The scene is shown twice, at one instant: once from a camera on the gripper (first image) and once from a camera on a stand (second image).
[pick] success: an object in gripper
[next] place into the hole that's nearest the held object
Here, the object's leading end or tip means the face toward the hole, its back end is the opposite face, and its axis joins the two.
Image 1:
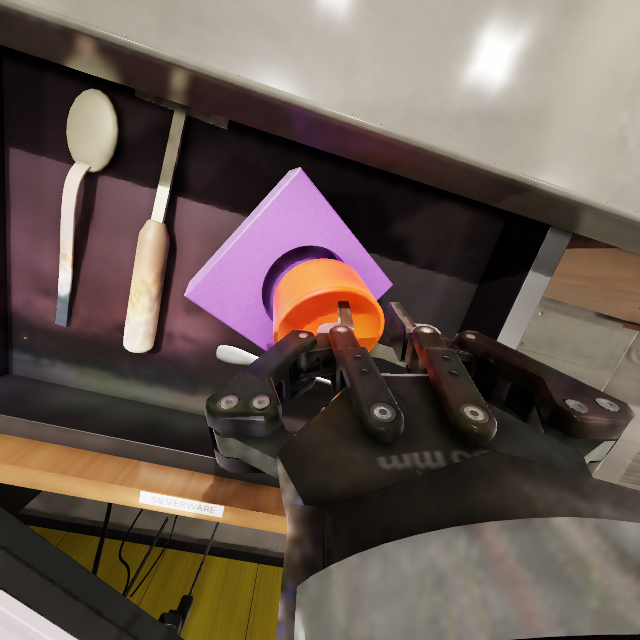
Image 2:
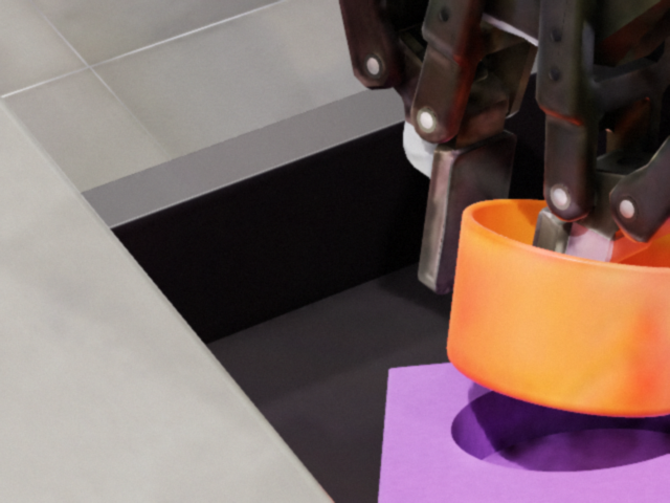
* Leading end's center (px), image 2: (570, 380)
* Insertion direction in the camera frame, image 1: [-0.31, -0.42, 0.85]
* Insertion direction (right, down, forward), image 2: [0.12, 0.94, 0.31]
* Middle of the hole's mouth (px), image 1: (308, 292)
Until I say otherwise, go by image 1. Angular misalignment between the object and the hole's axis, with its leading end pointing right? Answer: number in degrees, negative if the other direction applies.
7
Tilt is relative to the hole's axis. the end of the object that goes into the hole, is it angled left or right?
right
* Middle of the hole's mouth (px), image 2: (584, 417)
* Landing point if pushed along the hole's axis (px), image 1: (315, 294)
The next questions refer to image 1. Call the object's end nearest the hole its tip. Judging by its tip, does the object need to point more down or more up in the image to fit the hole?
down
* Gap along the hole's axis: 7.6 mm
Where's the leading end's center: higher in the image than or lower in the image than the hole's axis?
Lower
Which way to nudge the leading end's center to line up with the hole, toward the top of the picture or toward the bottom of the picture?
Up
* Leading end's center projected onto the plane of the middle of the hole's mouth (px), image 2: (573, 411)
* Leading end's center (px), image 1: (319, 298)
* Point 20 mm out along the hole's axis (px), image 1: (318, 304)
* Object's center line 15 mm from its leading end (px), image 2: (582, 315)
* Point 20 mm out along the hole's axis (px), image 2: (576, 333)
